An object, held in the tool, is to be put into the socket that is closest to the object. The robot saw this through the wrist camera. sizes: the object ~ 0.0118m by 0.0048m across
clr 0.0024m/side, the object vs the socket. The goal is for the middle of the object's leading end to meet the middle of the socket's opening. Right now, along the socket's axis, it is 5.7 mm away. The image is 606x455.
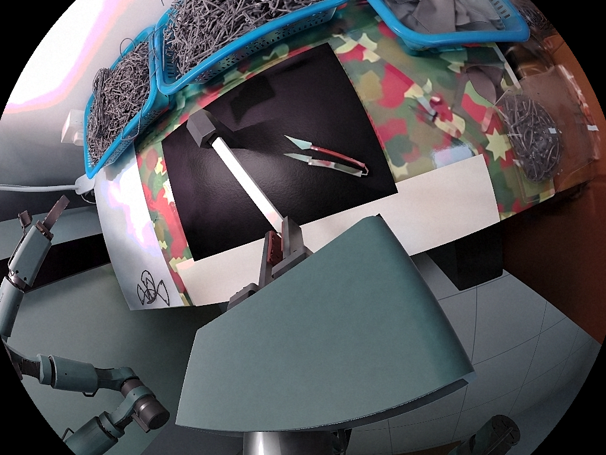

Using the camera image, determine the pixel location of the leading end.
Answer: (216, 140)
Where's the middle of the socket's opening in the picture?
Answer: (211, 139)
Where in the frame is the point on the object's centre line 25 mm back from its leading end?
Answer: (229, 158)
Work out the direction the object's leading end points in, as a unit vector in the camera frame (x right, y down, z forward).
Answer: [-0.62, -0.79, -0.04]
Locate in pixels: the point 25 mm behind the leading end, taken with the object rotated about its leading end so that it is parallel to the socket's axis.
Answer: (228, 158)
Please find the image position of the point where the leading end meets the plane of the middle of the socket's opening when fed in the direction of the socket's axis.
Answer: (213, 137)
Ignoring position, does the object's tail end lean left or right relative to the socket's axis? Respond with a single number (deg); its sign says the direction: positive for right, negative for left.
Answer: +1
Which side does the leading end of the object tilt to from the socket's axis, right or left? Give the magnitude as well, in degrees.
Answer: 1° left
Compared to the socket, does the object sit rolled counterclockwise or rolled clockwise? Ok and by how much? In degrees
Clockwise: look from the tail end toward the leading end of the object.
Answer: Unclear from this view: somewhere between 30° clockwise and 8° counterclockwise. A closer look or another angle would help.
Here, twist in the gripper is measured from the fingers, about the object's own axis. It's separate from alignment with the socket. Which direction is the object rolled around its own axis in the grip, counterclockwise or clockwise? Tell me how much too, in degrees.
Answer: Unclear from this view: probably between 31° clockwise and 7° counterclockwise. I'd look again from closer, or from another side.
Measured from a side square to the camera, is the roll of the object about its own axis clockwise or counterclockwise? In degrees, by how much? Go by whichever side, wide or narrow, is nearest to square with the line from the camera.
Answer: Hard to tell from this view: probably between 5° clockwise and 33° counterclockwise. I'd look again from closer, or from another side.
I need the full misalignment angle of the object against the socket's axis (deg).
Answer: 3
